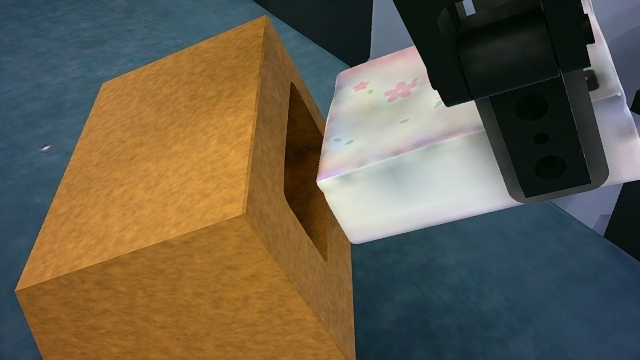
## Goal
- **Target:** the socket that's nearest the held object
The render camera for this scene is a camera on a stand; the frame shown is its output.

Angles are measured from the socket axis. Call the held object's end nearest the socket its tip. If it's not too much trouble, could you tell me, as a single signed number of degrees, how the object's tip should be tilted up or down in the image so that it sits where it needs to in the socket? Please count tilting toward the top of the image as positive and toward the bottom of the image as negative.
-3°

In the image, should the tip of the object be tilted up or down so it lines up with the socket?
down

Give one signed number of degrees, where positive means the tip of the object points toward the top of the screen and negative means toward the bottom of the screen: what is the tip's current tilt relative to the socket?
3

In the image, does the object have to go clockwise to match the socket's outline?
No.

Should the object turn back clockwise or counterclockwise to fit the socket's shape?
counterclockwise

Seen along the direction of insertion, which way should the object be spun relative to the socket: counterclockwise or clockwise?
It should be spun counterclockwise.

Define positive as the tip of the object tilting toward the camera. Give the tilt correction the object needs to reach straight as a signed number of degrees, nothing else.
7
